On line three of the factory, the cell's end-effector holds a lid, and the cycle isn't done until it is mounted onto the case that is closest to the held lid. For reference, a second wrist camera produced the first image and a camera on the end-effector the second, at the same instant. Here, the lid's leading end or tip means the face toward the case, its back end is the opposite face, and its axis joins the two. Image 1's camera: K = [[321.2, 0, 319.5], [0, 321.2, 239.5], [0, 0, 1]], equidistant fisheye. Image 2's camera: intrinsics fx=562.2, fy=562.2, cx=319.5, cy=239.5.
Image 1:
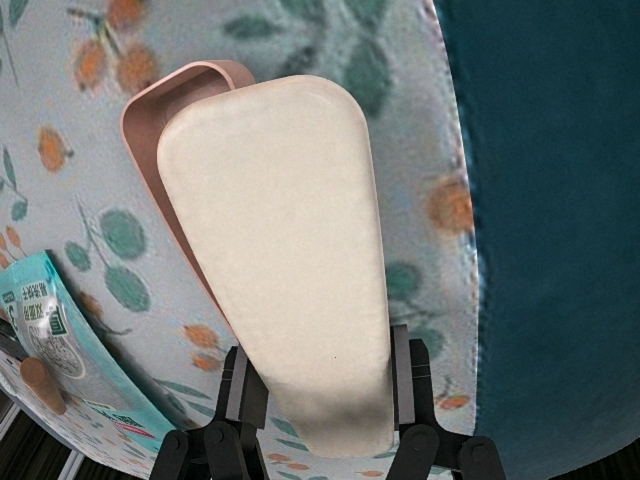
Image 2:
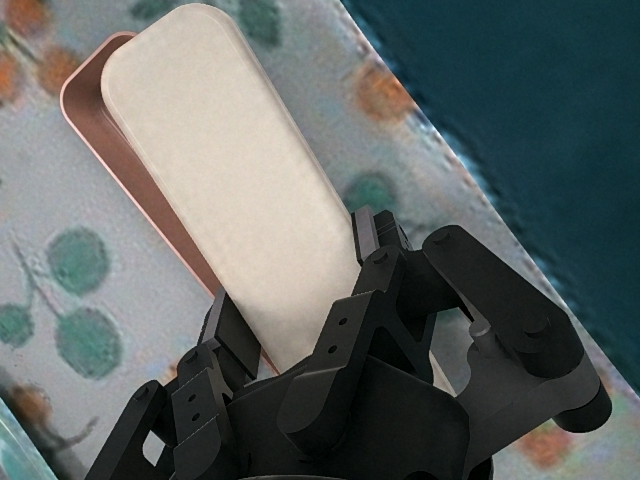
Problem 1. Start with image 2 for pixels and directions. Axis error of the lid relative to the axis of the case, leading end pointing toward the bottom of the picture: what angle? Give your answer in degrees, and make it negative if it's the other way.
-1
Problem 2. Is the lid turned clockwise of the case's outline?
Yes.
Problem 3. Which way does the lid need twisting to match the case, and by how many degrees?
Counterclockwise, 8°
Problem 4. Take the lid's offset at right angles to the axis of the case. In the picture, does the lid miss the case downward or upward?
It misses downward in the picture.
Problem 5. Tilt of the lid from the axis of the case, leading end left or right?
left
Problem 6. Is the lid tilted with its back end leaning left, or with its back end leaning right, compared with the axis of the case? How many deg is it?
4° right
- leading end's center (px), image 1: (324, 362)
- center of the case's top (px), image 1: (275, 322)
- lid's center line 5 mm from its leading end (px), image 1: (323, 373)
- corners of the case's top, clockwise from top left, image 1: (109, 111), (219, 45), (380, 427), (306, 431)
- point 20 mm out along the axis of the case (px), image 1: (263, 362)
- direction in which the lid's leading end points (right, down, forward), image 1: [0.06, -0.55, 0.83]
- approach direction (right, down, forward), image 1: [0.11, -0.51, 0.85]
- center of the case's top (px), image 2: (251, 262)
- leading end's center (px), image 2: (305, 280)
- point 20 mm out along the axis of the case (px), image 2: (235, 277)
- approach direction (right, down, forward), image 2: [0.16, -0.22, 0.96]
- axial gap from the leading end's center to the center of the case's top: 8.9 mm
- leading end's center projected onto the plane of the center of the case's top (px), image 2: (309, 273)
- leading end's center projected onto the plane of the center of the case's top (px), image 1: (326, 345)
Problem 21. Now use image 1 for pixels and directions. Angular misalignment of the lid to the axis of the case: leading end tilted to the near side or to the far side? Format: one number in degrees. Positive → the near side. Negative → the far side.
2
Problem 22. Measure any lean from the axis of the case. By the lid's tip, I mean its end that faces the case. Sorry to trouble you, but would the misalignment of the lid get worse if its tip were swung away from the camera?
No
